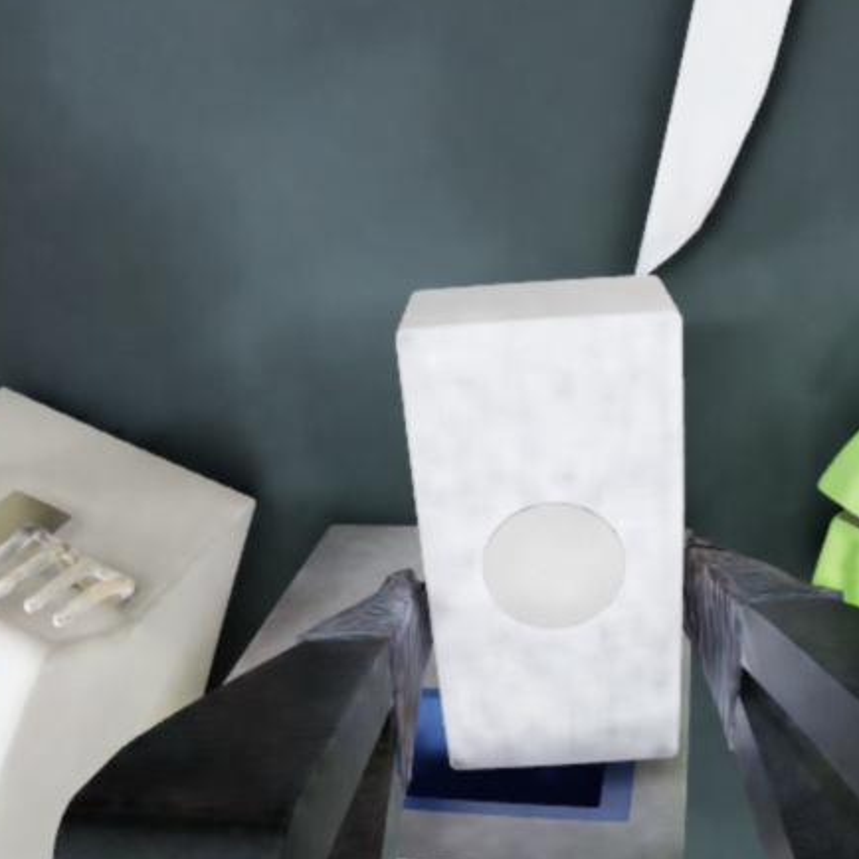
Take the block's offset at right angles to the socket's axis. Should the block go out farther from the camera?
No
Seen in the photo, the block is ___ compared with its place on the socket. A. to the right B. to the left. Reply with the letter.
A
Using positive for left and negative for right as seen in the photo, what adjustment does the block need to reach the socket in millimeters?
+13.9 mm
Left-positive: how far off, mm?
-13.9 mm
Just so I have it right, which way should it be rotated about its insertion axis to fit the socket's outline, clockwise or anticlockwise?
Clockwise
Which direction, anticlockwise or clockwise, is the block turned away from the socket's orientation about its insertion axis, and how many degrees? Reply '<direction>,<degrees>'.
anticlockwise,9
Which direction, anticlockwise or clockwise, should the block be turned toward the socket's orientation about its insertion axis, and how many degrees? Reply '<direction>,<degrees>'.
clockwise,9
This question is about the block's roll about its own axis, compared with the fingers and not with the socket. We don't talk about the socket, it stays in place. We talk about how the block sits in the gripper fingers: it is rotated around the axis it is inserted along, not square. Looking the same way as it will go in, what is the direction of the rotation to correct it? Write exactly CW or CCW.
CCW
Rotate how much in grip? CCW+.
+2°
